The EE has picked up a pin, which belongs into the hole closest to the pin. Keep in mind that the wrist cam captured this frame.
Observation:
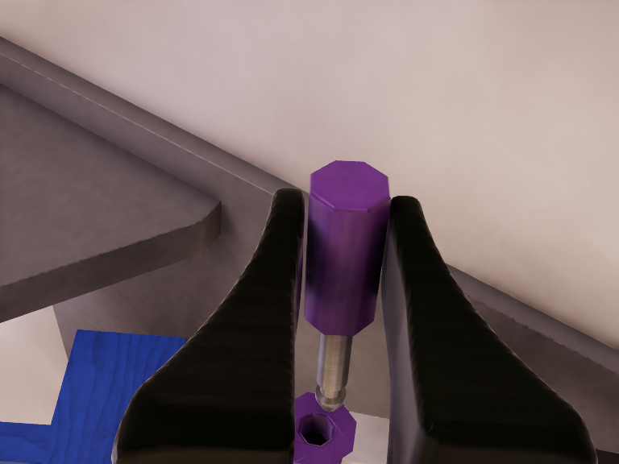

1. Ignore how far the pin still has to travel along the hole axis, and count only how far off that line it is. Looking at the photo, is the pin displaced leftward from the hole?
No
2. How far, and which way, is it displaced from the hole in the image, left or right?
2.0 mm right
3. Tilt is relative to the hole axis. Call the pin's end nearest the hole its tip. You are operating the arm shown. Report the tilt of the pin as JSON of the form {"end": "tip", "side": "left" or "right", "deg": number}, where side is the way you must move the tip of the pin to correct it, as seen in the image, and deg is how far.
{"end": "tip", "side": "left", "deg": 4.3}
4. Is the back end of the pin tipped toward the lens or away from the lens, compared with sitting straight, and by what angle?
Away from the lens, 4.6°
